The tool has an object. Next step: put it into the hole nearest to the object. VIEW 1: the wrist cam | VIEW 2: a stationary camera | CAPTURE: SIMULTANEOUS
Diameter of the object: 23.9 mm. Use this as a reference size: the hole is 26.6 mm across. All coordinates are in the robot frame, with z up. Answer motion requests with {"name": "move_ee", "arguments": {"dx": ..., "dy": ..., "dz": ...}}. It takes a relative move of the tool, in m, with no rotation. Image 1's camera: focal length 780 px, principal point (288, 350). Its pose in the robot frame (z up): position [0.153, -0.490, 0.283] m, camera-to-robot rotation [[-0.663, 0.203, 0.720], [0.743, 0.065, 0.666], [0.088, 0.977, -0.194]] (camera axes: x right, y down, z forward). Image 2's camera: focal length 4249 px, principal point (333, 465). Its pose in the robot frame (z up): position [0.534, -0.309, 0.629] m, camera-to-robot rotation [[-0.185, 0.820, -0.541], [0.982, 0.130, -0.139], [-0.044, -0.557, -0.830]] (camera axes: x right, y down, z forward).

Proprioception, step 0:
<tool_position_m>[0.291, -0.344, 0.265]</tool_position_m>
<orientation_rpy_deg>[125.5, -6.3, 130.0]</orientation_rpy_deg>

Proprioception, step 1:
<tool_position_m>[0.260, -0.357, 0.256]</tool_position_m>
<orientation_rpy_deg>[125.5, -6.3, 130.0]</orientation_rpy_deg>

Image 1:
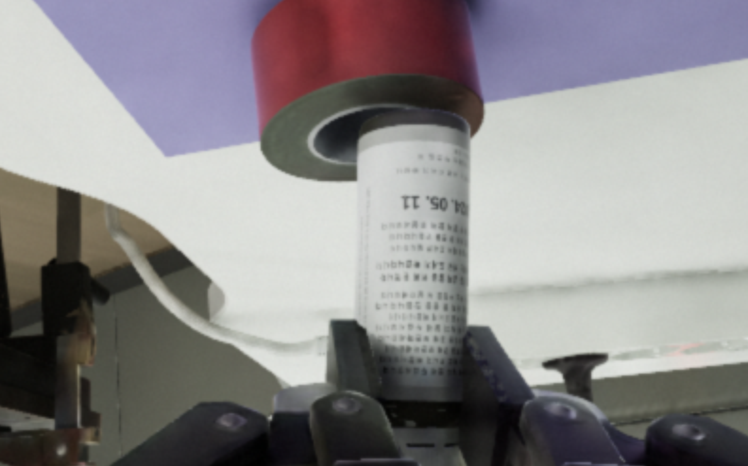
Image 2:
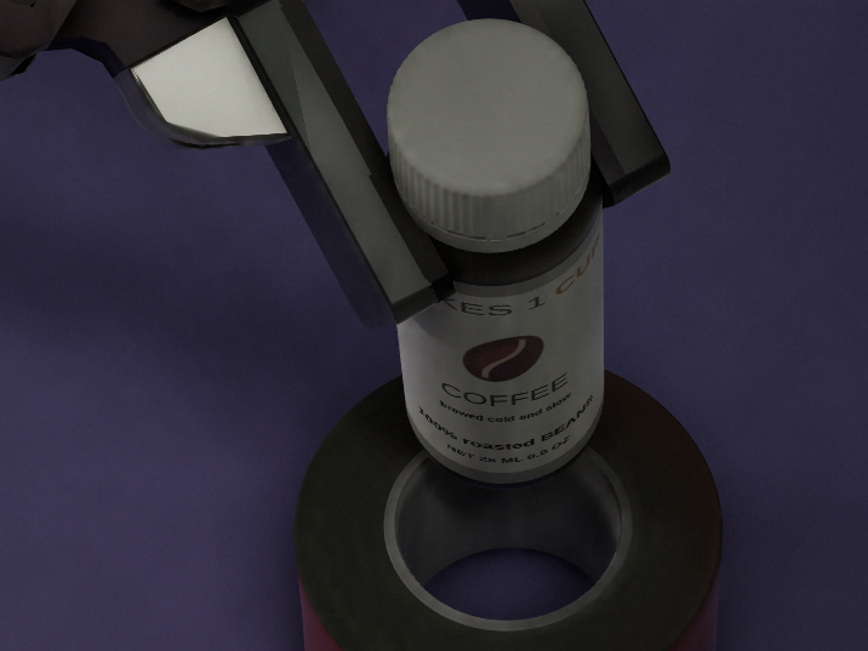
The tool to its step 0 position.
{"name": "move_ee", "arguments": {"dx": 0.031, "dy": 0.013, "dz": 0.009}}
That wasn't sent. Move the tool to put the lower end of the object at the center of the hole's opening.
{"name": "move_ee", "arguments": {"dx": 0.014, "dy": 0.003, "dz": -0.004}}
